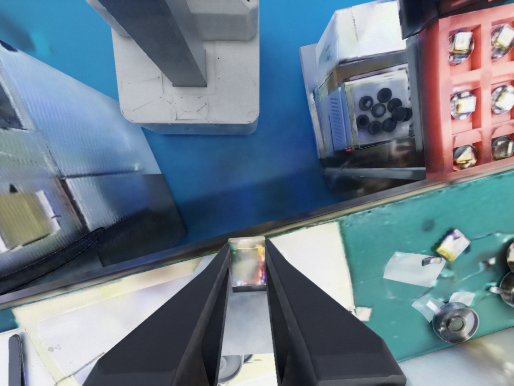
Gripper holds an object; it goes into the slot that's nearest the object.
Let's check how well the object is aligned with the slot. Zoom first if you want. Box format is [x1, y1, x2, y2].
[200, 220, 300, 320]
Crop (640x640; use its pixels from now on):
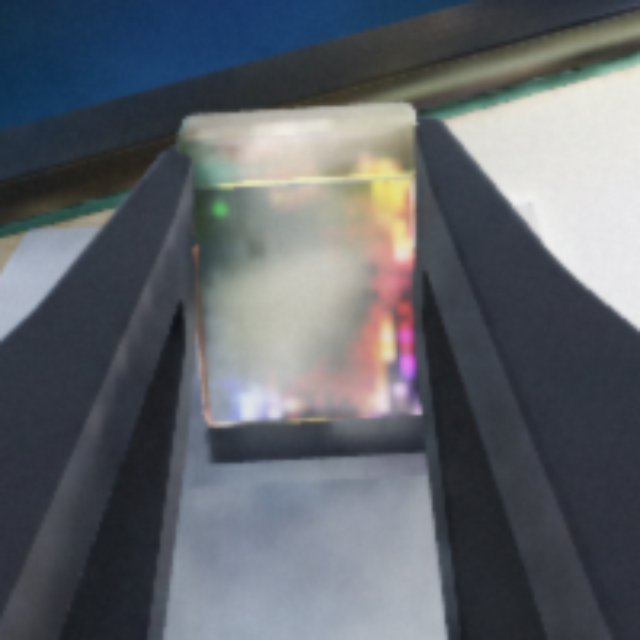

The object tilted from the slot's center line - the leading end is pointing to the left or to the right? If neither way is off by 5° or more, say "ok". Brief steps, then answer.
Leading end at (318, 409)
30 mm back along its center line: (299, 145)
If it were straight, that would be at (298, 143)
The difference has a component of 0.5 px to the right
At about 9.75 px/mm, that's 0.5 / 9.75 = 0.1 mm
Its tail end leans asin(0.1 / 30) = 0° that way
Answer: ok

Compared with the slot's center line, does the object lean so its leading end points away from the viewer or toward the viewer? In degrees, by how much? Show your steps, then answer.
If it were straight, the object would be seen about 53° from end-on
It's seen about 52° from end-on
Its tail end leans 53 - 52 = 1° toward the viewer, so its leading end points away from the viewer
Answer: away, 1°

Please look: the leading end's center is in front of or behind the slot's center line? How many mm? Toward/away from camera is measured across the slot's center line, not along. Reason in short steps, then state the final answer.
Leading end at (318, 409), slot at (321, 437)
Gap along the axis ≈ 1.9 mm
Pushed straight in, it lands at (319, 425)
Its miss has a component of 11.7 px away from the viewer
Scale that way ≈ 6.63 px/mm
Offset = 11.7 / 6.63 = 1.8 mm
Answer: behind, 1.8 mm

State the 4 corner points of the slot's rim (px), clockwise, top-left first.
(206, 424), (439, 411), (443, 451), (198, 465)

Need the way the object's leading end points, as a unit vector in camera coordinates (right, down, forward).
[0.06, 0.99, 0.16]
